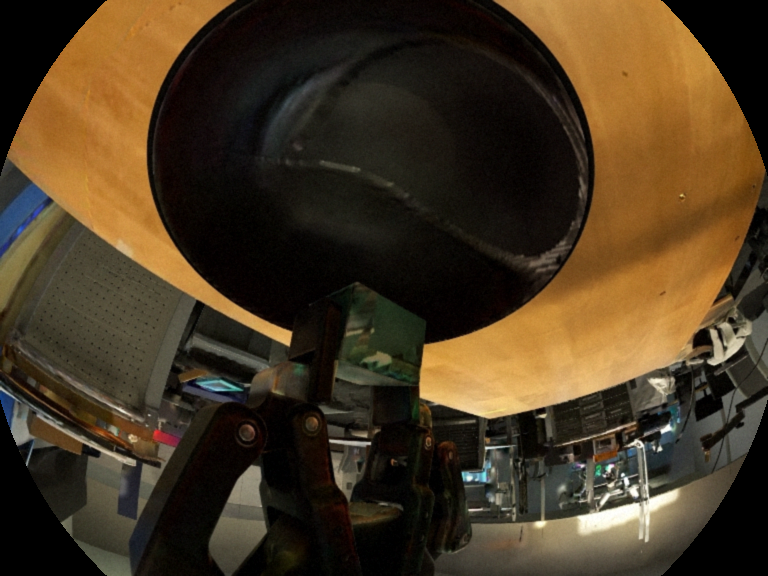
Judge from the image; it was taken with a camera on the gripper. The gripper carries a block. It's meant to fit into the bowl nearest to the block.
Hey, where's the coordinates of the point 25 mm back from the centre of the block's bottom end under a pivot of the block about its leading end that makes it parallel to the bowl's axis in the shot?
(359, 365)
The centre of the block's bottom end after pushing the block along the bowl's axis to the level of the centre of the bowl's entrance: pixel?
(366, 299)
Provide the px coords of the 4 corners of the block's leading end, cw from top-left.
(307, 303), (357, 279), (427, 320), (369, 332)
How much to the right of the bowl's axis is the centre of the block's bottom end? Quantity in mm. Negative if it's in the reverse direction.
7
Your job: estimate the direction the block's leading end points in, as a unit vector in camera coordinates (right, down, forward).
[0.18, -0.87, 0.46]
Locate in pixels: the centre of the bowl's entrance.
(355, 245)
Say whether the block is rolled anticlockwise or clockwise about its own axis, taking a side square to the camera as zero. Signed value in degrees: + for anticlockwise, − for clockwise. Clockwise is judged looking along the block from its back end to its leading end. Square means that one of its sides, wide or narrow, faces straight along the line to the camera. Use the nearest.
-33
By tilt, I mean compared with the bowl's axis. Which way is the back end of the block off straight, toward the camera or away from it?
Away from the camera, by 9°.
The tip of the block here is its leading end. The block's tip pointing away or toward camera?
toward
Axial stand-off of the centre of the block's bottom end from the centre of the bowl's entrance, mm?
6 mm
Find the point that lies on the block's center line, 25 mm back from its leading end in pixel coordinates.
(351, 366)
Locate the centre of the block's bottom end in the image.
(364, 311)
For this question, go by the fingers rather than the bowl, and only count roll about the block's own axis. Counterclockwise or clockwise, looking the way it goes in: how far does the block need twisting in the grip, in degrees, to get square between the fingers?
clockwise, 6 degrees
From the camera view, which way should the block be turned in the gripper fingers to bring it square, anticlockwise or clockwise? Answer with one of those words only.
clockwise
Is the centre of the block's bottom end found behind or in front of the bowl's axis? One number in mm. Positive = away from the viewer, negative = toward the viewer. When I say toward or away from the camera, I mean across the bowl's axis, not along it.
33
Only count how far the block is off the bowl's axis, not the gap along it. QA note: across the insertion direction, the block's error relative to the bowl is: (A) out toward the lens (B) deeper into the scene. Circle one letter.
B
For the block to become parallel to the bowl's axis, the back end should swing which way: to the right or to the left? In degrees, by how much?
Right, 6°
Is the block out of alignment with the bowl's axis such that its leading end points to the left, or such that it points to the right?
Right
